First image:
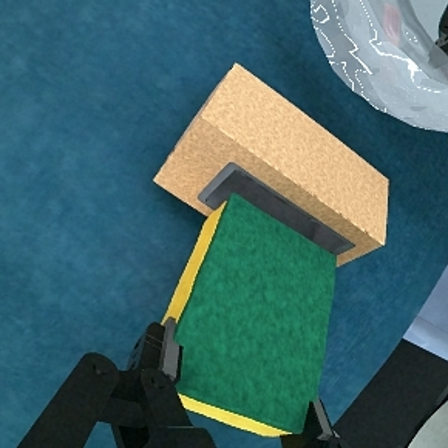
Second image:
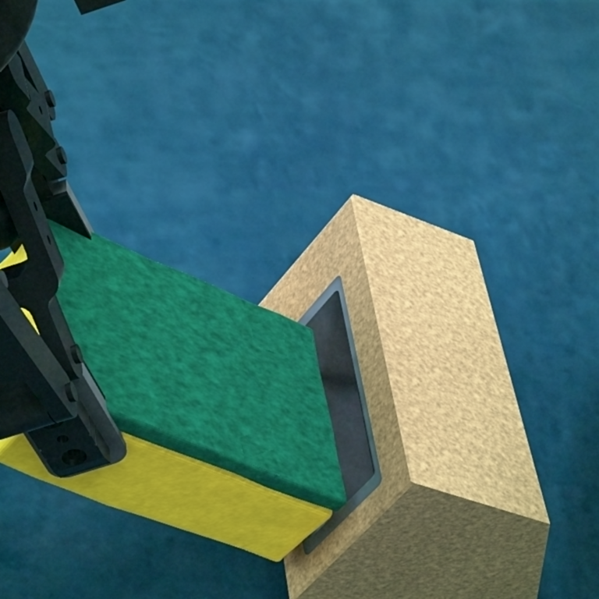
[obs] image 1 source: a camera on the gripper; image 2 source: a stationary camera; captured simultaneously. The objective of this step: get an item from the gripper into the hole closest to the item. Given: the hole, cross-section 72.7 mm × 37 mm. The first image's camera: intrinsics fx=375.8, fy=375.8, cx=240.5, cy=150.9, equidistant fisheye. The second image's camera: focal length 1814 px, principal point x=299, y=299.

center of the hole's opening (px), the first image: x=275, y=222
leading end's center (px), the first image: x=270, y=238
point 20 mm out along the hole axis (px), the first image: x=265, y=253
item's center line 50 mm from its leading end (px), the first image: x=248, y=317
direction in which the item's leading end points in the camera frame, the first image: [0.26, -0.59, 0.76]
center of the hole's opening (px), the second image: x=321, y=413
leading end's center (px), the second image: x=298, y=444
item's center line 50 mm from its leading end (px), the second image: x=162, y=390
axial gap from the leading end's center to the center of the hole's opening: 3 mm
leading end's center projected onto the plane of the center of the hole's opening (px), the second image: x=305, y=446
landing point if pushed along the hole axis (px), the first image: x=271, y=234

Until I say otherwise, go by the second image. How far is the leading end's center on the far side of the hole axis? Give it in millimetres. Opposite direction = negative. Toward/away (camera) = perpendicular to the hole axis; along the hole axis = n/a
3

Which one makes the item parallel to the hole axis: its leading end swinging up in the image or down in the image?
up

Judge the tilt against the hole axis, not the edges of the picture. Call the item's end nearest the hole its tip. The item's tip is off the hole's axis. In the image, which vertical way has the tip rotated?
Down

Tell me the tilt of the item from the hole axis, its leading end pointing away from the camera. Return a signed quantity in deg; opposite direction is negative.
4

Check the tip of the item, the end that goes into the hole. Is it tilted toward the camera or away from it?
Away from it

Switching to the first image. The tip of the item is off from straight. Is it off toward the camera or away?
away

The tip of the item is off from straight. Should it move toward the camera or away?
toward
